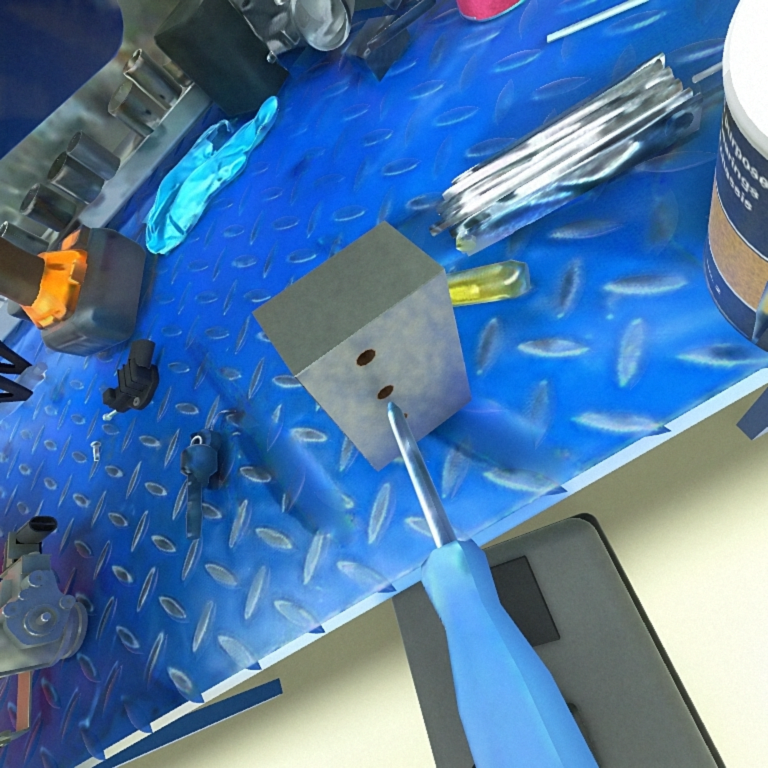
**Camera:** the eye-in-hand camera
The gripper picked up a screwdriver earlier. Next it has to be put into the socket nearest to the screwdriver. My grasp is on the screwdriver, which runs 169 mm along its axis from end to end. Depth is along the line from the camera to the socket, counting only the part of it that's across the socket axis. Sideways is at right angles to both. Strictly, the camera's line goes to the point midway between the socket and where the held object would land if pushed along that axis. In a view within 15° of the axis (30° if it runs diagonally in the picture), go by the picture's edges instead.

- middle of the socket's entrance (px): [385, 392]
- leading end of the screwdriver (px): [390, 403]
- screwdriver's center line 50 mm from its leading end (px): [429, 498]
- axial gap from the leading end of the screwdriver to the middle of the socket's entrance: 1 mm
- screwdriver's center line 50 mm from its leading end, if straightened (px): [473, 505]
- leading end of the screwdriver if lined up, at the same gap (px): [387, 394]
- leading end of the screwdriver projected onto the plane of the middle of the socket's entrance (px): [389, 401]
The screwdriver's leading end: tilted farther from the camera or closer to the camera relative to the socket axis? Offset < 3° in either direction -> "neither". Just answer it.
farther
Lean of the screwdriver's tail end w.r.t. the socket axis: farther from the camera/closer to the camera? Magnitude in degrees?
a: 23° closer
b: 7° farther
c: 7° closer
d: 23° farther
a
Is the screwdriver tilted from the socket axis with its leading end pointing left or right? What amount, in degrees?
right, 10°
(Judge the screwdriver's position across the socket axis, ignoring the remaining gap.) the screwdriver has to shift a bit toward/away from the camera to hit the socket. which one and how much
toward, 7 mm
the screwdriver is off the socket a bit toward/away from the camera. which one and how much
away, 7 mm
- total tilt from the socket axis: 25°
